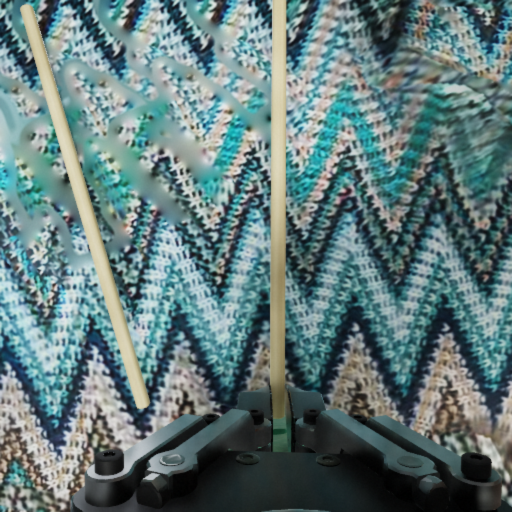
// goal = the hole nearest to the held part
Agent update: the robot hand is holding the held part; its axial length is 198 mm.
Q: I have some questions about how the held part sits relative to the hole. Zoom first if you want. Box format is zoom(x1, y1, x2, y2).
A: zoom(230, 340, 340, 450)
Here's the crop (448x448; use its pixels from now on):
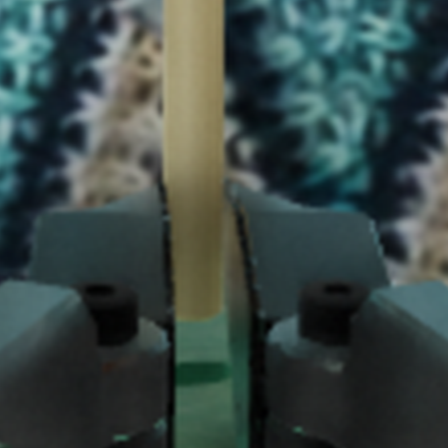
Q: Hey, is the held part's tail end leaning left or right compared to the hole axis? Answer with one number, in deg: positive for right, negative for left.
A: 5
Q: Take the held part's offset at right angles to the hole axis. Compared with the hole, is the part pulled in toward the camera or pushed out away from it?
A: Pushed out
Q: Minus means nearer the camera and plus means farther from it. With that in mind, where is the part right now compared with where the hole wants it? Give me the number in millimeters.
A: +3 mm
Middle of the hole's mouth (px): (196, 373)
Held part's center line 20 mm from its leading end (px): (193, 120)
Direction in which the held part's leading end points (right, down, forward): [-0.01, 1.00, -0.06]
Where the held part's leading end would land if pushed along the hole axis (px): (195, 362)
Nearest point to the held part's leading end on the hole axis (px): (192, 327)
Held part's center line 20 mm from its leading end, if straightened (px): (177, 122)
